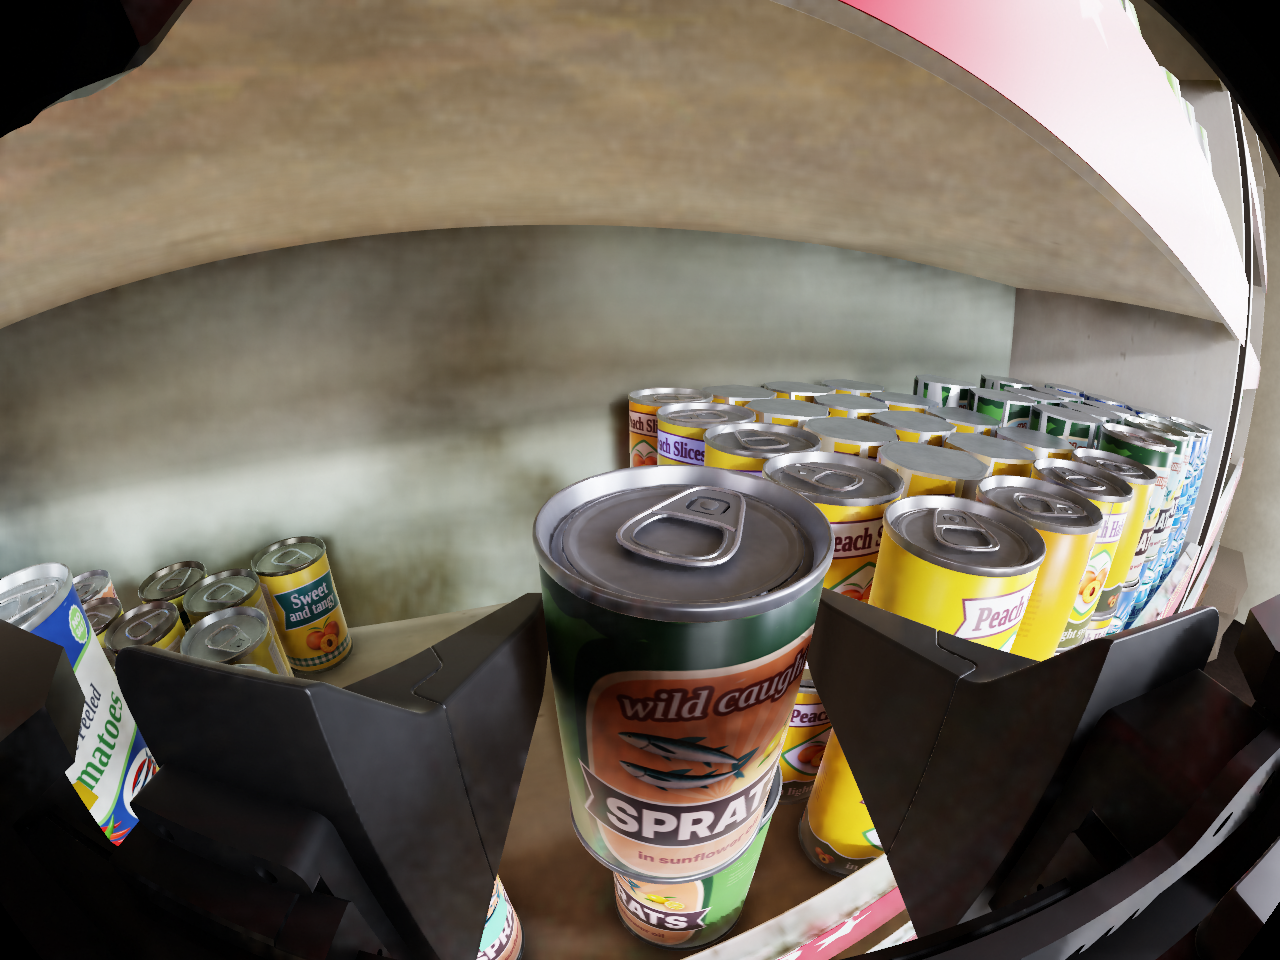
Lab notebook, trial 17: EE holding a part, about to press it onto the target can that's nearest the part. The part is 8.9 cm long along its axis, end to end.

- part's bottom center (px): [667, 801]
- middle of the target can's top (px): [693, 772]
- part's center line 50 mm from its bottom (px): [675, 678]
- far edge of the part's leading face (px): [673, 732]
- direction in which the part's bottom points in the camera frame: [0.00, 0.92, 0.38]
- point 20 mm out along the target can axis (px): [697, 728]
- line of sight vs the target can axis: 39°
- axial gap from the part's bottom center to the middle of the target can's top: 1.8 mm
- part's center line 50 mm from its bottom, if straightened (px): [672, 670]
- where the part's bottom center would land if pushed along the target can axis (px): [666, 805]
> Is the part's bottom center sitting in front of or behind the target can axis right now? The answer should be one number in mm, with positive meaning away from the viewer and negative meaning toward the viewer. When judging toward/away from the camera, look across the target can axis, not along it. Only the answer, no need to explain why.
-12.8
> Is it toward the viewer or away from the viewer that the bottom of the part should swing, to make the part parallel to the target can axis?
toward
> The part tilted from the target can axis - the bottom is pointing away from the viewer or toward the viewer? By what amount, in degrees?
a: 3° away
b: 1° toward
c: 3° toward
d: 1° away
a
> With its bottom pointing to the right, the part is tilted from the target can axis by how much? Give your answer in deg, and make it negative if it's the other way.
-1
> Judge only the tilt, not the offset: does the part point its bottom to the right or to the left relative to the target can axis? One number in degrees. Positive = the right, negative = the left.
-1
